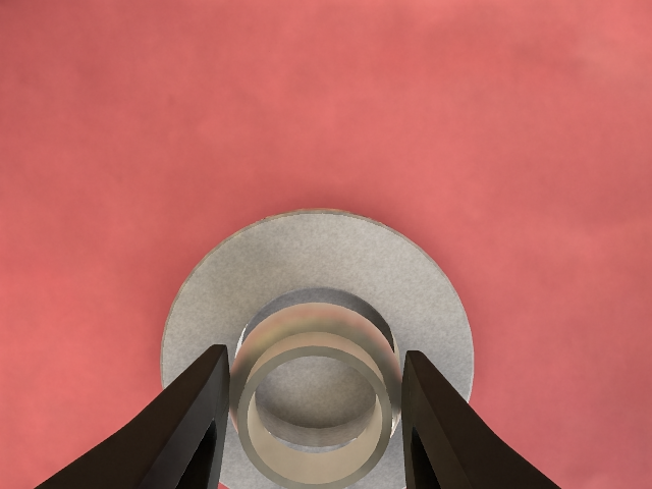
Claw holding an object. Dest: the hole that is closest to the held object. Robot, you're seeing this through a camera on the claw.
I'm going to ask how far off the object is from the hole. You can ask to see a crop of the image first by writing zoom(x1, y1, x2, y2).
zoom(90, 149, 430, 489)
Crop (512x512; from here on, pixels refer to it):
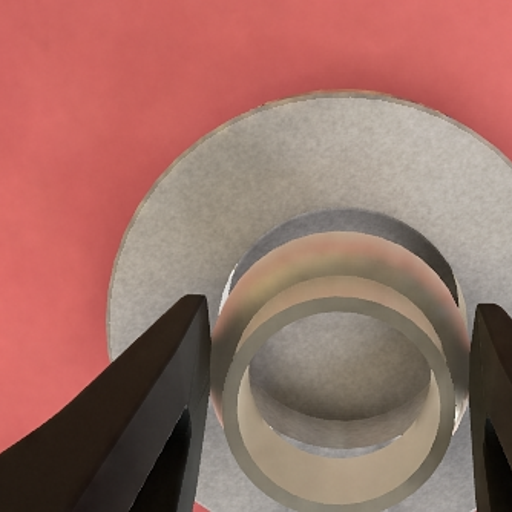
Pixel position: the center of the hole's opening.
(342, 330)
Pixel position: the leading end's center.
(340, 354)
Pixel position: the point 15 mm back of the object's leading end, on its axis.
(339, 399)
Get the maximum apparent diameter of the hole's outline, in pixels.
250 px
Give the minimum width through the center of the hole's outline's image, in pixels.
240 px
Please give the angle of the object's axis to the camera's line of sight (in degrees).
22°
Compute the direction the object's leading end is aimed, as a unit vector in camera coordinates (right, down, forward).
[-0.01, -0.13, 0.99]
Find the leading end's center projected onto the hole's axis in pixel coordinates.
(341, 368)
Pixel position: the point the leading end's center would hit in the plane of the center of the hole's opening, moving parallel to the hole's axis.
(341, 317)
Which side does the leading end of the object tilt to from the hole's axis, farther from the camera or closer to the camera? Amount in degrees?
Closer, 1°
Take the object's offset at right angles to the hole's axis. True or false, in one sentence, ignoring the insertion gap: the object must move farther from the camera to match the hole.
True, it must move farther from the camera.
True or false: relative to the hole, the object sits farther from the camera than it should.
False
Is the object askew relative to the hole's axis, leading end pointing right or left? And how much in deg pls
0°
